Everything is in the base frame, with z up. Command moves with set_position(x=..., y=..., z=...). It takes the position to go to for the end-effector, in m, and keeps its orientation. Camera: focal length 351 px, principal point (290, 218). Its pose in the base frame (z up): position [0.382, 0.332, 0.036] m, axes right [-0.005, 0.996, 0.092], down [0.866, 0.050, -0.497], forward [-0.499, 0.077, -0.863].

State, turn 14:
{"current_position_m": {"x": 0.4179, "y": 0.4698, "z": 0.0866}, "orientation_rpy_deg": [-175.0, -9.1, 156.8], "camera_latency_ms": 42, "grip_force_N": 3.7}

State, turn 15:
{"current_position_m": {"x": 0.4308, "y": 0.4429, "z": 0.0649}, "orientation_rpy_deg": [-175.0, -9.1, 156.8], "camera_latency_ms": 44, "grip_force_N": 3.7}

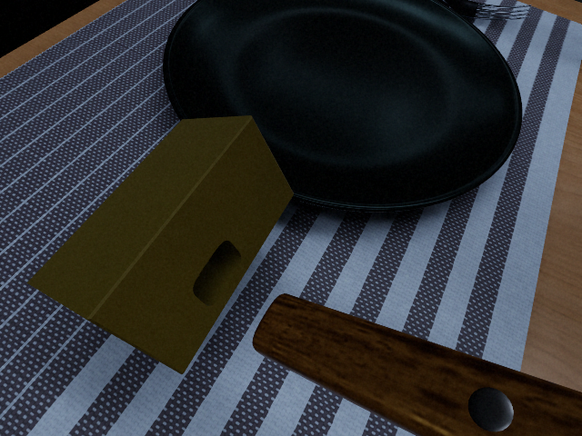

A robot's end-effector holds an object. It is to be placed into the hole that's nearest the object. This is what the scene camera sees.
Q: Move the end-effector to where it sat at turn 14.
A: set_position(x=0.4179, y=0.4698, z=0.0866)
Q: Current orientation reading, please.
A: [-175.0, -9.1, 156.8]
